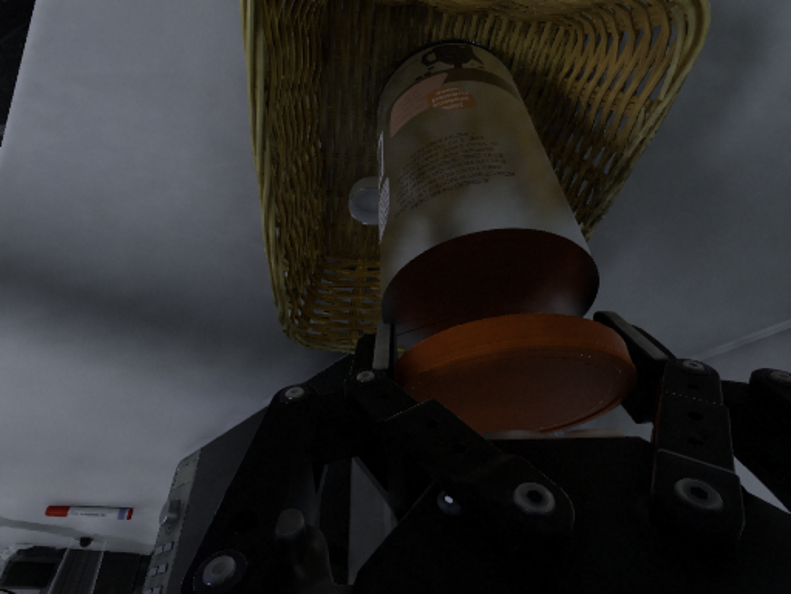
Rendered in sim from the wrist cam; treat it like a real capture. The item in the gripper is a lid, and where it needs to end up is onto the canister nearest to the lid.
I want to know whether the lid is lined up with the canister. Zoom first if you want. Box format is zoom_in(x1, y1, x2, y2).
zoom_in(210, 100, 630, 520)
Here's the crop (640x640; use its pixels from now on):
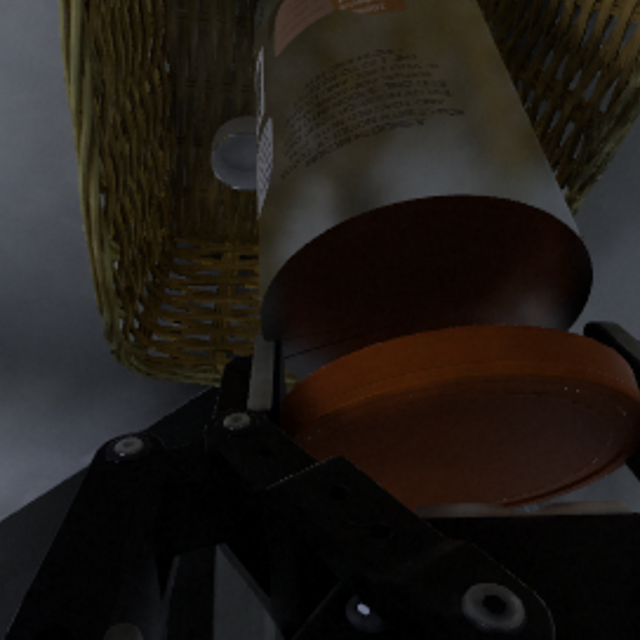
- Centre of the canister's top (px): x=422, y=316
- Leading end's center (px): x=446, y=420
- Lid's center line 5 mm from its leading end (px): x=450, y=442
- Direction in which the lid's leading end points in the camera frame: [-0.03, -0.81, 0.59]
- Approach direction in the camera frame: [-0.04, -0.78, 0.62]
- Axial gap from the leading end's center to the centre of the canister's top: 19.6 mm
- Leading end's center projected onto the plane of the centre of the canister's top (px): x=430, y=346

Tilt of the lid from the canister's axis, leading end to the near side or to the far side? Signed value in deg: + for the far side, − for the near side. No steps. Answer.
-2.6

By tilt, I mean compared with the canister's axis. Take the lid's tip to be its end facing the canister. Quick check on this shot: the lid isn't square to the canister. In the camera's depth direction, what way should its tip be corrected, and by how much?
Away from the camera, 2.6°

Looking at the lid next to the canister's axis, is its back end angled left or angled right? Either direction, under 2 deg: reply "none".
none

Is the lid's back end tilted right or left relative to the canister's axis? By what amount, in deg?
Left, 1.1 deg

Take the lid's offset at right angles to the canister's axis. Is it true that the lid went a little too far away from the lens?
Yes
